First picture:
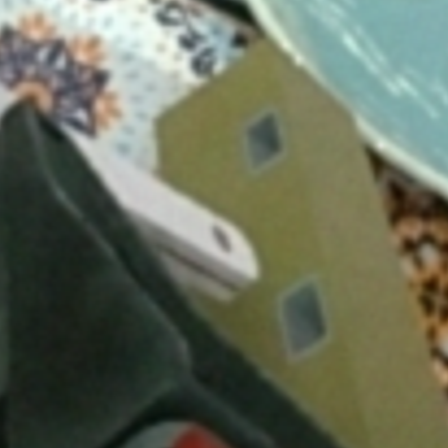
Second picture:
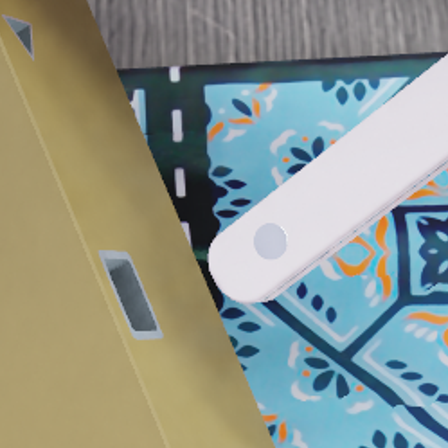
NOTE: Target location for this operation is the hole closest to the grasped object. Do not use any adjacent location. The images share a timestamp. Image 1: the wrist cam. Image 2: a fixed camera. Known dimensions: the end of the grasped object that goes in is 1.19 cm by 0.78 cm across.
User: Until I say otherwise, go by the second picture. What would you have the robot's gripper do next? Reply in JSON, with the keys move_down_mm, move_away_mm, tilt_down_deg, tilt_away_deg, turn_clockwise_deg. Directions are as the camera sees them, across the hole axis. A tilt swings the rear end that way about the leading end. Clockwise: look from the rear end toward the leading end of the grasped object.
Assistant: {"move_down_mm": -5.3, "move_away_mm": -2.1, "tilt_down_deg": 9, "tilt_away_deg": -2, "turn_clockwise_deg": 3}
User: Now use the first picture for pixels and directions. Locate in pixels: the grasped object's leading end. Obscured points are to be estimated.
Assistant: (241, 271)
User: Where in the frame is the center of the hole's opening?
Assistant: (303, 317)
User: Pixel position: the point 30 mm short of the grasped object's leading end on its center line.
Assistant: (142, 214)
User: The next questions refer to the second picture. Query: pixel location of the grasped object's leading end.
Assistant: (224, 283)
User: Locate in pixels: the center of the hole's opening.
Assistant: (131, 294)
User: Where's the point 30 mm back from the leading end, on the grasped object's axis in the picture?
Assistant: (376, 167)
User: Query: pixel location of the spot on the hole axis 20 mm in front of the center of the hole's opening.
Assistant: (236, 238)
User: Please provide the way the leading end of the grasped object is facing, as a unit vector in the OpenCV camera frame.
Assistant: [-0.75, 0.54, 0.37]
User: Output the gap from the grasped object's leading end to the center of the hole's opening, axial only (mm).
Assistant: 14.1 mm
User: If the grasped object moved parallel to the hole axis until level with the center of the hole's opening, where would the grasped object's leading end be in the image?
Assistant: (152, 321)
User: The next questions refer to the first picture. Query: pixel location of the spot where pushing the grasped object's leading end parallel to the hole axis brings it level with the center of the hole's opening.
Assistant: (285, 305)
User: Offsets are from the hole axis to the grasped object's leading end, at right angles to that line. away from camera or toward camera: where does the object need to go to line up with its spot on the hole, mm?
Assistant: toward camera, 5.7 mm
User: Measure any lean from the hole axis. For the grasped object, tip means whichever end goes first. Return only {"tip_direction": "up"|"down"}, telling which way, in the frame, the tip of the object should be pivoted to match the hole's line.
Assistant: {"tip_direction": "down"}
